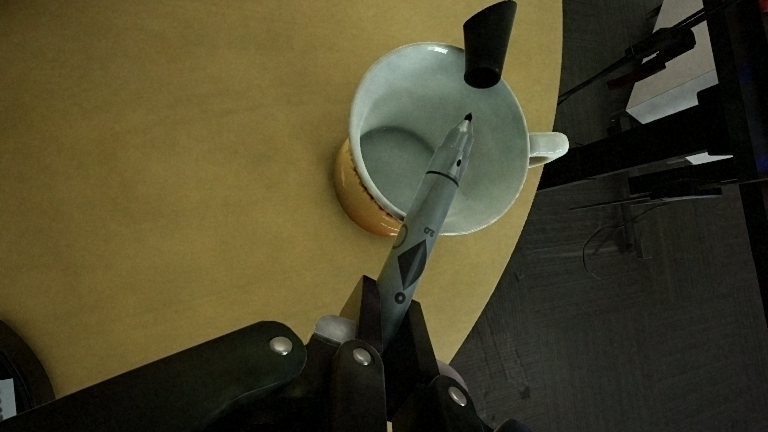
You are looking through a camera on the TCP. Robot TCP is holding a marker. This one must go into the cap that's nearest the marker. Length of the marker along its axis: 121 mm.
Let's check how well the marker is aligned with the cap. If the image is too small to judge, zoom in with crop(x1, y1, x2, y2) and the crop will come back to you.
crop(410, 30, 570, 190)
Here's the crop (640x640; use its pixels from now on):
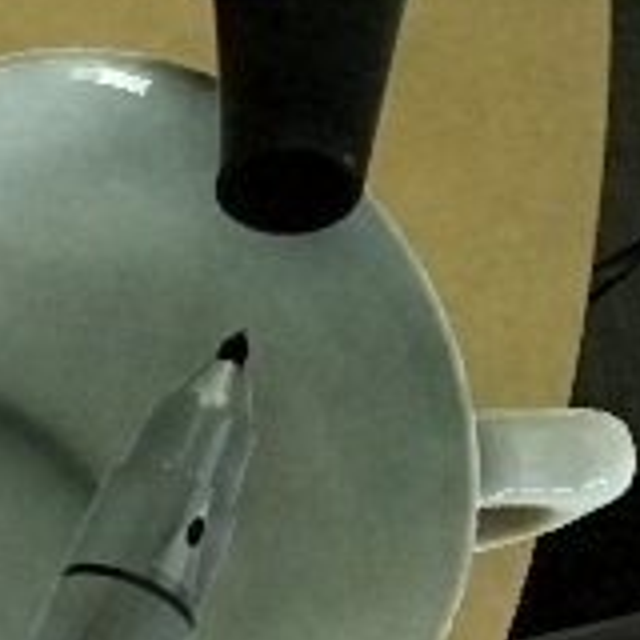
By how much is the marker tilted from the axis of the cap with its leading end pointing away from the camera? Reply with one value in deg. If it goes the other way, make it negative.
7
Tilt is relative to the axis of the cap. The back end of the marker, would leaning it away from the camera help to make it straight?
Yes
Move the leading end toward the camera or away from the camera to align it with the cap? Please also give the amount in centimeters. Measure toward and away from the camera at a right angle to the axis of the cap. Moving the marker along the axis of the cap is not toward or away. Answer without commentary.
Toward, 0.15 cm
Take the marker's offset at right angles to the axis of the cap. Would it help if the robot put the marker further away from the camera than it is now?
No
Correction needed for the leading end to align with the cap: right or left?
Right
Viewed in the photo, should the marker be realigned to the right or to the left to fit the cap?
Right
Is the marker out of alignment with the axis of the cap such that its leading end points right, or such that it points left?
Right
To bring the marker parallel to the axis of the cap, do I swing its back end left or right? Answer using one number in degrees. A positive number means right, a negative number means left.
9
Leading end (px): (244, 327)
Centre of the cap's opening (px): (287, 191)
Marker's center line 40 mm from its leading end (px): (112, 632)
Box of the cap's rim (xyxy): [224, 147, 352, 231]
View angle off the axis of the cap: 53°
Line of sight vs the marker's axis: 52°
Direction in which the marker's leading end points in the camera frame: [0.42, -0.88, 0.22]
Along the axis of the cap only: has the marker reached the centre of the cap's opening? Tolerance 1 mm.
No
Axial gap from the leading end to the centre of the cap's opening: 1.63 cm
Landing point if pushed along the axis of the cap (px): (272, 199)
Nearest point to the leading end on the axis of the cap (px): (259, 321)
